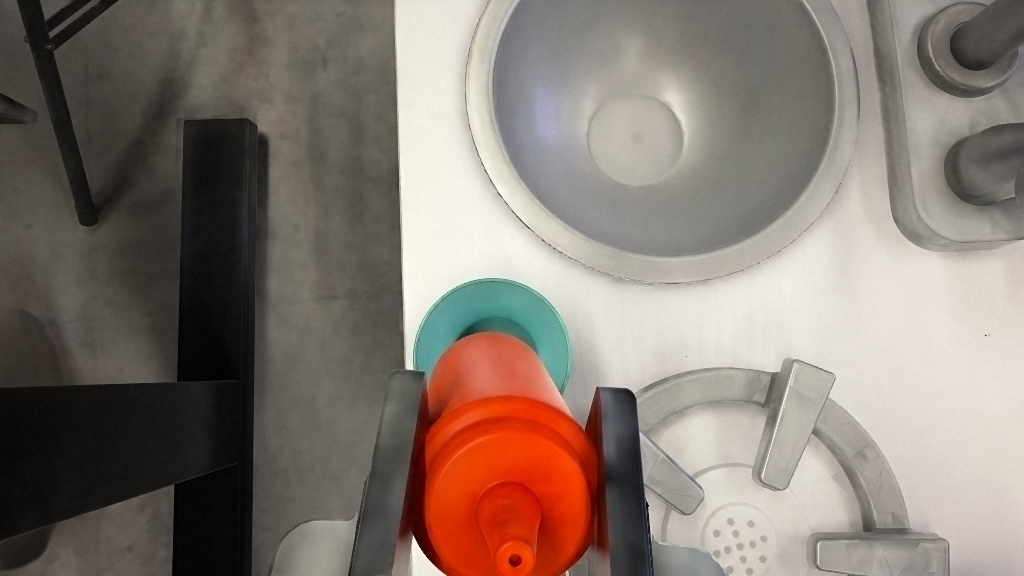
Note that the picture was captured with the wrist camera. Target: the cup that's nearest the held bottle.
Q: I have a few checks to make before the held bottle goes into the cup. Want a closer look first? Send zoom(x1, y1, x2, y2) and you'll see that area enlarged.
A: zoom(260, 176, 660, 576)
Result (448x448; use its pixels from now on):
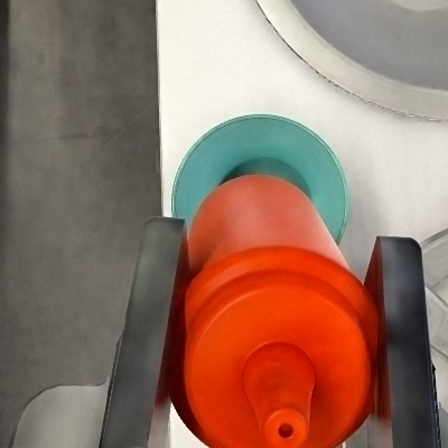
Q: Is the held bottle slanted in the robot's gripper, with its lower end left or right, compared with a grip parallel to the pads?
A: Left
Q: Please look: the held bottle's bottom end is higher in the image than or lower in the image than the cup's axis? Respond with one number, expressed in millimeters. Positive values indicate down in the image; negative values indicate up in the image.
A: 10.1
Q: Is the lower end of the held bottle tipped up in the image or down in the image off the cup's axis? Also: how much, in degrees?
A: Up, 11°
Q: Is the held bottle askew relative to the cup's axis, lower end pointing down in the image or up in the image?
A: Up
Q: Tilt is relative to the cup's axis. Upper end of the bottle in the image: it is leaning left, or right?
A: right
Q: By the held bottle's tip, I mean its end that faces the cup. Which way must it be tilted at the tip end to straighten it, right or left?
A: right
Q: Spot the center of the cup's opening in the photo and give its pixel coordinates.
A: (260, 202)
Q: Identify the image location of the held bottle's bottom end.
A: (256, 240)
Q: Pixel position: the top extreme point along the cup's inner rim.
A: (260, 117)
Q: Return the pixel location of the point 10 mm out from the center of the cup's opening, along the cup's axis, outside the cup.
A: (259, 201)
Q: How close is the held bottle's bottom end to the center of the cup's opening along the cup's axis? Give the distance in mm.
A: Hard to tell when looking along the axis: about 4 to 27 mm. A look from the side would help.
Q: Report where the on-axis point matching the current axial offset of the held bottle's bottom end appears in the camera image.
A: (259, 201)
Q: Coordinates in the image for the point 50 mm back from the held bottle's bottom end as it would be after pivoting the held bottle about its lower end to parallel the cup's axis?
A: (251, 244)
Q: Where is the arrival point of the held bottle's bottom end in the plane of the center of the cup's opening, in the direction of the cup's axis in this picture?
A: (257, 239)
